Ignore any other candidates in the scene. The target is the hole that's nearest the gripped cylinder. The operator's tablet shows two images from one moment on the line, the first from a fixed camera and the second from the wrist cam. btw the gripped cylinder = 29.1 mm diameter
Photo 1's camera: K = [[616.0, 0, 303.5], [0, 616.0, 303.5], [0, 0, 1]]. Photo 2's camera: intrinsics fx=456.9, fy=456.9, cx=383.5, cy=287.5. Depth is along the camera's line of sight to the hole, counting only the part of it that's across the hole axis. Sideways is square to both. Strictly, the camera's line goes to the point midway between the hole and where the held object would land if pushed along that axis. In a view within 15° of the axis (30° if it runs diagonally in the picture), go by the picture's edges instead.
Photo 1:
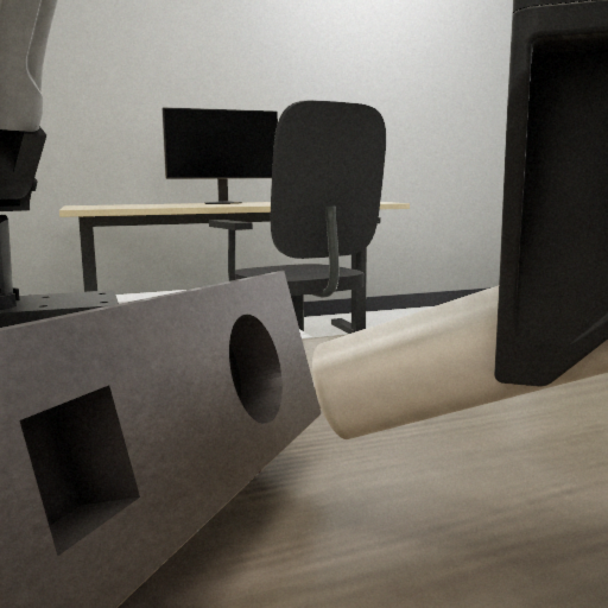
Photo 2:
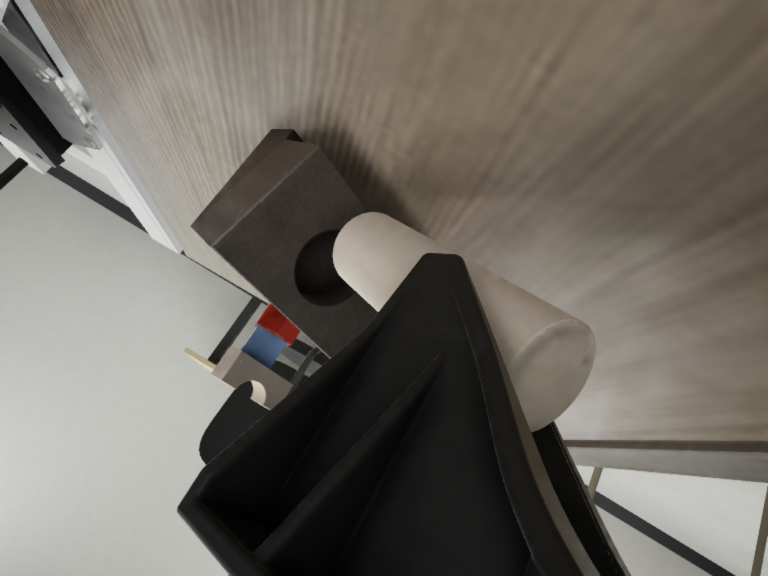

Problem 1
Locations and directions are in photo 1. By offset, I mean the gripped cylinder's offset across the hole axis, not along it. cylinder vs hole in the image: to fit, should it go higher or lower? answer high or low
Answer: high

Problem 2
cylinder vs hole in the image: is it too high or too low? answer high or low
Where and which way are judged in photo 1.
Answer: low

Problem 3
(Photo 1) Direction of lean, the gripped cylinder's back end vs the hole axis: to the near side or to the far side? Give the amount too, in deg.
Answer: 1° to the near side

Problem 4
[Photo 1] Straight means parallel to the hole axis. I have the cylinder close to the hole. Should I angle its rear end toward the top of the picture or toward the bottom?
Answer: Bottom

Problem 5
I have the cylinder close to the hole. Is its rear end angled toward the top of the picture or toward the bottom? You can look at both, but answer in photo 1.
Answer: Top

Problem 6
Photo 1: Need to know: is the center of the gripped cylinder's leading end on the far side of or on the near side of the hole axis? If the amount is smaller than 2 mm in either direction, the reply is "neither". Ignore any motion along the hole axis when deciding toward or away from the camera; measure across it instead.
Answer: far side

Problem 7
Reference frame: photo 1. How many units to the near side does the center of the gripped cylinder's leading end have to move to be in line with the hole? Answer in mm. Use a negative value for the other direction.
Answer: 8.1
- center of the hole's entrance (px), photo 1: (257, 368)
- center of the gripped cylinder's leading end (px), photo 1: (335, 390)
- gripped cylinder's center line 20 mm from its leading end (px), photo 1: (398, 372)
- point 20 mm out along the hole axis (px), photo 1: (319, 355)
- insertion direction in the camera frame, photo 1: [-0.91, 0.22, 0.35]
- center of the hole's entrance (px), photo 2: (332, 268)
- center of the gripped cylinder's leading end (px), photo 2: (368, 250)
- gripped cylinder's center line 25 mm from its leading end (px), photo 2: (402, 274)
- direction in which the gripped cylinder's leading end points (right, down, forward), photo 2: [-0.47, -0.38, 0.79]
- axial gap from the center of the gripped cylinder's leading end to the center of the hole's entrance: 19.7 mm
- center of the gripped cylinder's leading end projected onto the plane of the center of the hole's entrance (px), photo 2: (344, 238)
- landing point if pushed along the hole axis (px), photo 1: (275, 401)
